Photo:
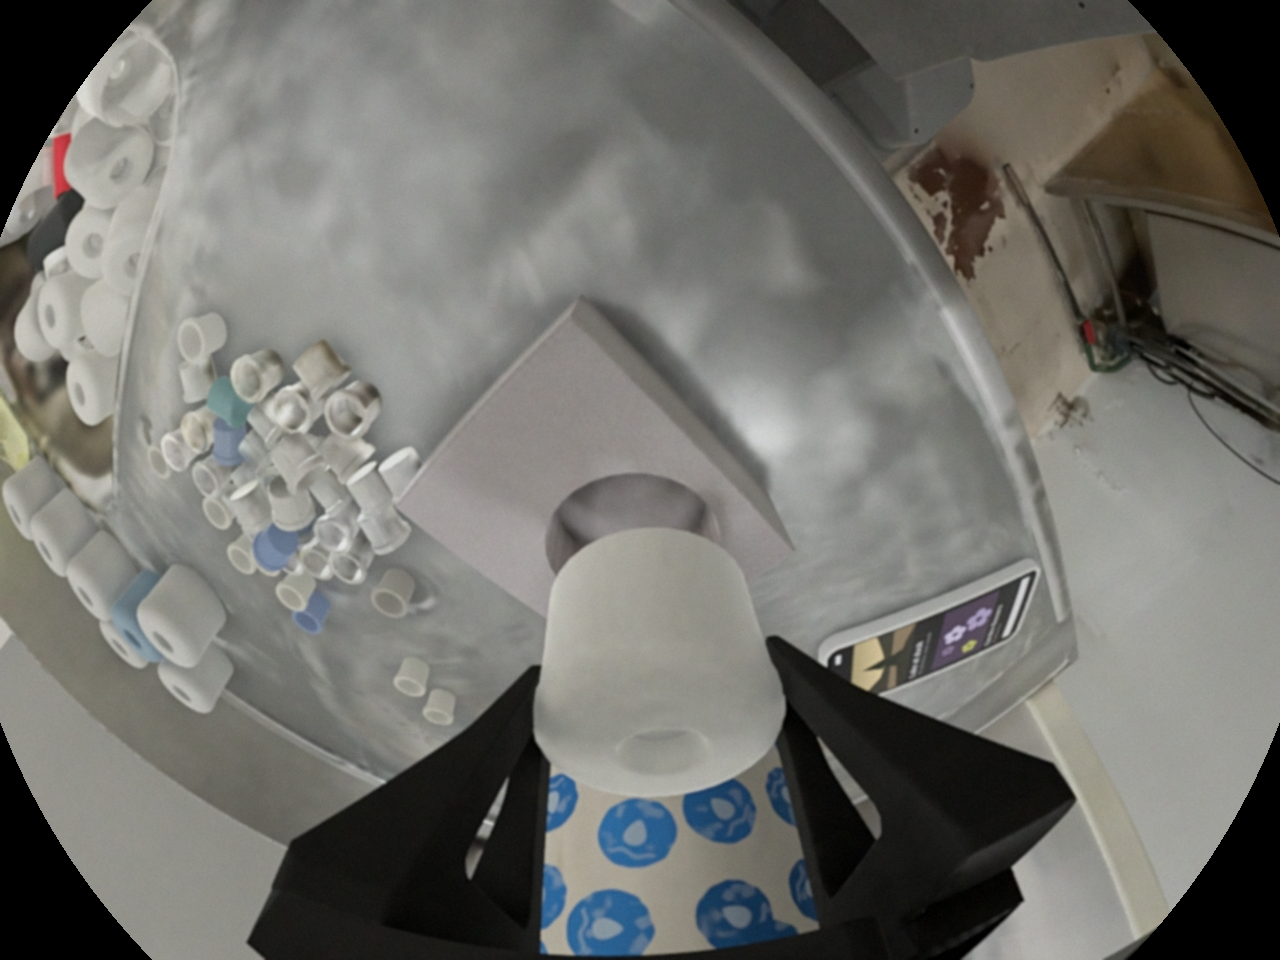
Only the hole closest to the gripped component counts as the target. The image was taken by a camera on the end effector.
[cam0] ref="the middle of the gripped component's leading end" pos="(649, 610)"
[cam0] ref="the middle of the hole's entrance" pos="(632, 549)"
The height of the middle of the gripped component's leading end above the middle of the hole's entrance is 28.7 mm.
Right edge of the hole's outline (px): (720, 543)
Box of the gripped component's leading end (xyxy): [550, 527, 747, 673]
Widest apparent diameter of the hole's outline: 175 px
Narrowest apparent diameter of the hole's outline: 137 px
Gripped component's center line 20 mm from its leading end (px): (654, 662)
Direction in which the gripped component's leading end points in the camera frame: [-0.04, -0.45, 0.89]
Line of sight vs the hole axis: 39°
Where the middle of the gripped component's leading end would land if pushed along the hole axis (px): (645, 548)
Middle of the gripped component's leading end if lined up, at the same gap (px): (635, 611)

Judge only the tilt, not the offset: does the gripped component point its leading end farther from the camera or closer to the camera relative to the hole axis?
Farther

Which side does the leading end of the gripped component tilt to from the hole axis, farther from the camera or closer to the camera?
Farther
